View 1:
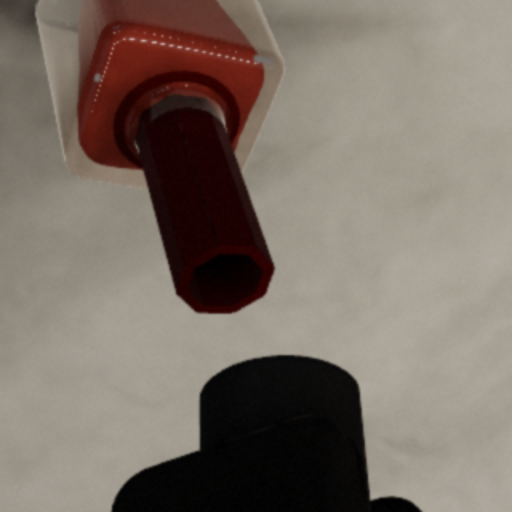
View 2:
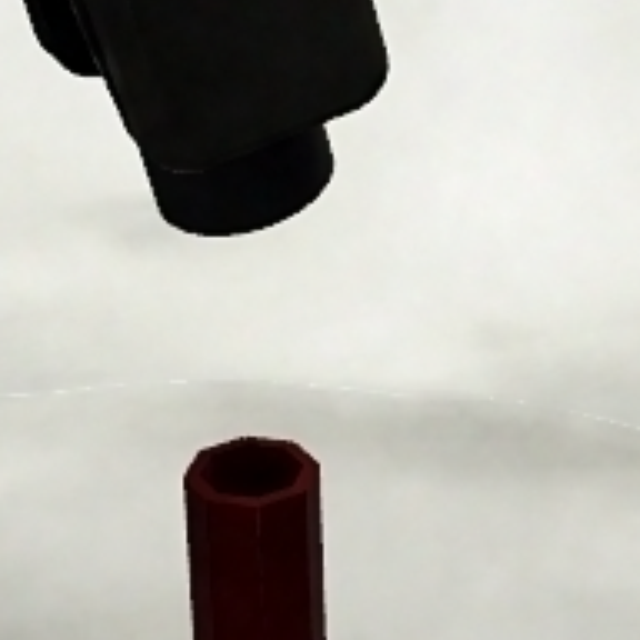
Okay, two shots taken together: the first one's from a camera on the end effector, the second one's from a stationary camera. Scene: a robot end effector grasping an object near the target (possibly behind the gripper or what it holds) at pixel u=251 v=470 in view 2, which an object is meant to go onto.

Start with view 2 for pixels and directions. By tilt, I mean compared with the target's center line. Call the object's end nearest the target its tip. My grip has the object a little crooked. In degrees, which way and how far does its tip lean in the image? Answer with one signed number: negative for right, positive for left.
-12°
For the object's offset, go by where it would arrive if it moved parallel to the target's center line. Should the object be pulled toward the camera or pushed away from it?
pulled
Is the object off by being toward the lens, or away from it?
Away from the lens, 8 mm.
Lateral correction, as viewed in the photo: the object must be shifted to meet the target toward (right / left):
Left
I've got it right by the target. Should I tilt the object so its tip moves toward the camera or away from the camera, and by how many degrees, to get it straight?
Tip toward the camera, 7°
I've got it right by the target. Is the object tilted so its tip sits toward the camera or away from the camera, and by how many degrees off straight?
Tip away from the camera, 7°
